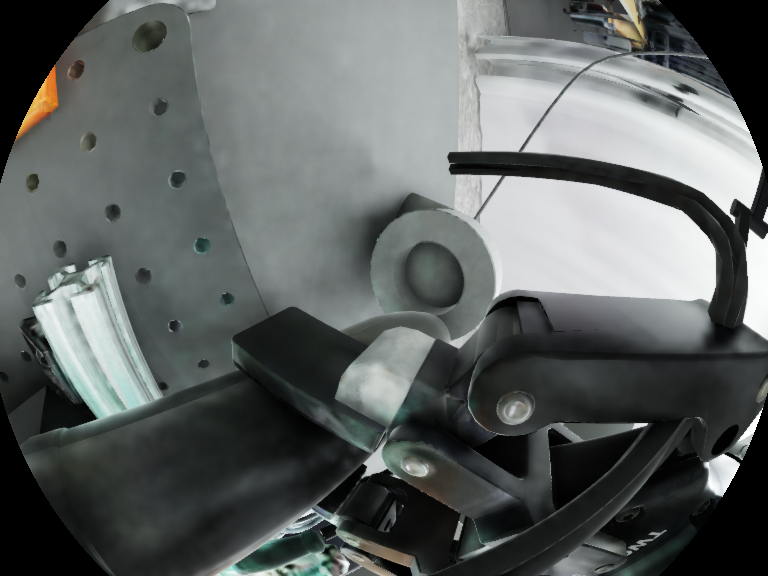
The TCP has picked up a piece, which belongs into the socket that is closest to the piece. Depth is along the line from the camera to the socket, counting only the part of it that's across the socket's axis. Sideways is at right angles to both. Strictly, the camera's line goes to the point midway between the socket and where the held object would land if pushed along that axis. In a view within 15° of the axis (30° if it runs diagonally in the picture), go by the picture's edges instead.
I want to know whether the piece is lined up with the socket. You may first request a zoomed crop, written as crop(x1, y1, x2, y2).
crop(160, 226, 510, 576)
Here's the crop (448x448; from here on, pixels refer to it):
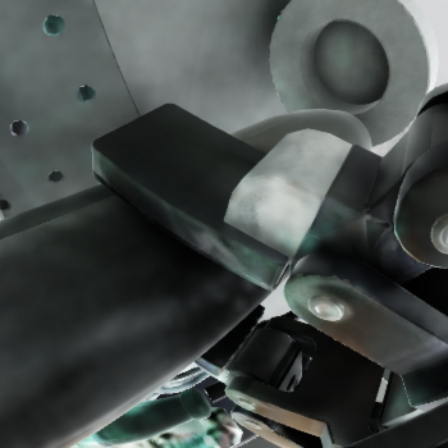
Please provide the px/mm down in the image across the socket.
2.7
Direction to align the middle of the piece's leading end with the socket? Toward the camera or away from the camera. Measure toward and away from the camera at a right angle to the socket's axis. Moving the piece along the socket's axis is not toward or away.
toward
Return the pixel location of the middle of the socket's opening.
(341, 68)
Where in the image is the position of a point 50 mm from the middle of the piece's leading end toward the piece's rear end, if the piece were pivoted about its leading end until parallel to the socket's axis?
(266, 214)
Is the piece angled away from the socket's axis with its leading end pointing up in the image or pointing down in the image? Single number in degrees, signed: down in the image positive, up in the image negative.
5
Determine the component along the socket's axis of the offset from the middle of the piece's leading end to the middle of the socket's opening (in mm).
6 mm
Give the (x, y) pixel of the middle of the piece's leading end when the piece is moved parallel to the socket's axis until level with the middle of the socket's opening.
(348, 135)
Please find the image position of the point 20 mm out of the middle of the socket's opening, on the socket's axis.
(317, 82)
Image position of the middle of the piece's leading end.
(342, 141)
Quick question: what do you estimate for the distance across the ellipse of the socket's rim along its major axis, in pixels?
98 px
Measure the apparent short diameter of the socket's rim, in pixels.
87 px
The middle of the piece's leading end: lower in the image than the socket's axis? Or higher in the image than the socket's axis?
lower
